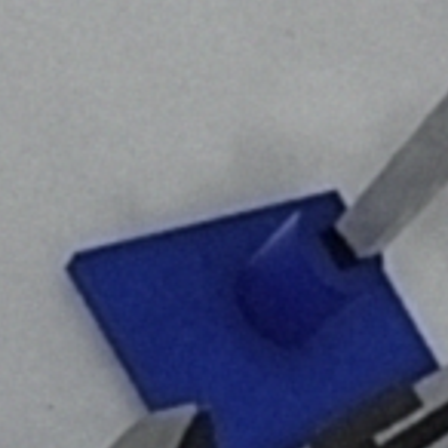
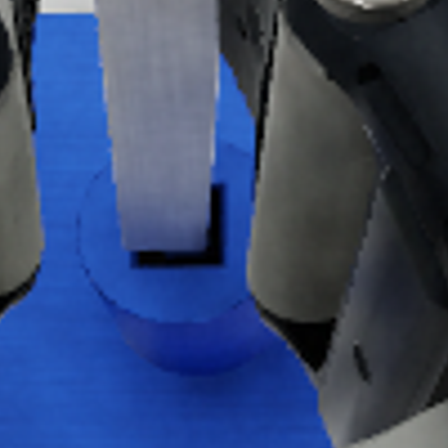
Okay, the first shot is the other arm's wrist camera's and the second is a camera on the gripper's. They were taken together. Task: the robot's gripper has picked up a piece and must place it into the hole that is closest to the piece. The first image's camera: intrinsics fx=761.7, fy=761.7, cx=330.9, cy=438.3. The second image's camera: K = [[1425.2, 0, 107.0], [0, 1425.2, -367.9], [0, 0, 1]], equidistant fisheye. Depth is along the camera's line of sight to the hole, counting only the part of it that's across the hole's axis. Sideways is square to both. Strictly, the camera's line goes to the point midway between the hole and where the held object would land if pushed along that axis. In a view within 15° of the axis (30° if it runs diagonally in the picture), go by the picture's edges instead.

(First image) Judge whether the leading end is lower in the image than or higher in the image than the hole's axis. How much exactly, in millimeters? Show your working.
Leading end at [359, 238], hole at [342, 246]
Gap along the axis ≈ 7.6 mm
Pushed straight in, it lands at [345, 250]
Its miss has a component of 5.3 px toward the bottom of the picture
Scale that way ≈ 3.08 px/mm
Offset = 5.3 / 3.08 = 1.7 mm
Answer: 1.7 mm lower
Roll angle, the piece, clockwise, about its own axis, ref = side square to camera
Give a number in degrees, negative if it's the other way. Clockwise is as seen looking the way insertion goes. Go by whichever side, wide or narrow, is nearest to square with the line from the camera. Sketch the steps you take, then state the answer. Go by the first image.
Across its leading end, its midline runs from [346, 221] to [372, 255]
Square to the camera, that would run from [343, 223] to [375, 253]
So it's rolled about 17° clockwise
Answer: 17
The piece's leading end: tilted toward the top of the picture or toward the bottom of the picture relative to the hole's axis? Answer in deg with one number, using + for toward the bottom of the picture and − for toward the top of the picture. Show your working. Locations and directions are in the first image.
Leading end at [359, 238]
30 mm back along its center line: [417, 174]
If it were straight, that would be at [421, 183]
The difference has a component of 10.1 px toward the top of the picture
At about 3.46 px/mm, that's 10.1 / 3.46 = 2.9 mm
Its rear end leans asin(2.9 / 30) = 6° that way, so its leading end points toward the bottom of the picture
Answer: 6
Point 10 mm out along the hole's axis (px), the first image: [361, 229]
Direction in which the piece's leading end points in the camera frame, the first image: [-0.54, 0.44, 0.72]
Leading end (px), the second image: [164, 212]
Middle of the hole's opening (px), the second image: [179, 226]
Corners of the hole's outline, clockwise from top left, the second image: [137, 187], [223, 185], [222, 265], [134, 267]
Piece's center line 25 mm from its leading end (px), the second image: [163, 162]
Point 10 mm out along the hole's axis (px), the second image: [173, 207]
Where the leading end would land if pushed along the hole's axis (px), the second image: [169, 226]
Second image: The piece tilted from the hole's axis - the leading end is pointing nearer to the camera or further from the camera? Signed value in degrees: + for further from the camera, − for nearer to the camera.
4
